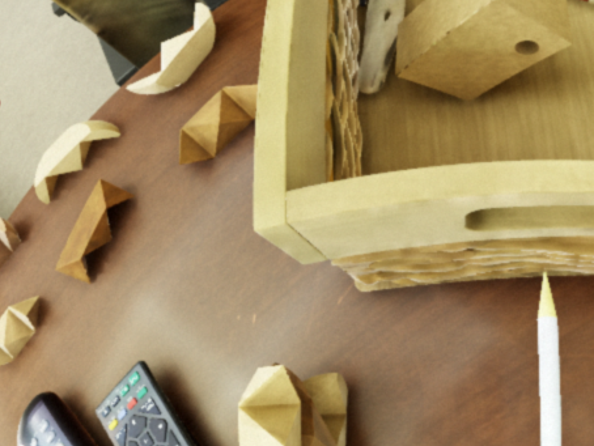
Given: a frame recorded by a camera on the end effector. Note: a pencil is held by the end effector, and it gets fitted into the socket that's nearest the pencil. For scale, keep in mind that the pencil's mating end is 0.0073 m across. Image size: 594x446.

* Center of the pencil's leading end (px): (544, 272)
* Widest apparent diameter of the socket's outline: 25 px
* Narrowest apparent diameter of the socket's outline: 14 px
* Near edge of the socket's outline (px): (526, 40)
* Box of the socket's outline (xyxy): [514, 40, 539, 54]
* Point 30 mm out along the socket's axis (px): (530, 97)
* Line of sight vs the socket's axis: 50°
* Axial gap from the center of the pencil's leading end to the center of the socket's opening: 111 mm
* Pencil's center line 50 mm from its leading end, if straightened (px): (547, 401)
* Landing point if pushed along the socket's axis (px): (531, 48)

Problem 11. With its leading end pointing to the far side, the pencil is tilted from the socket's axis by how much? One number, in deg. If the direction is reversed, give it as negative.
+7
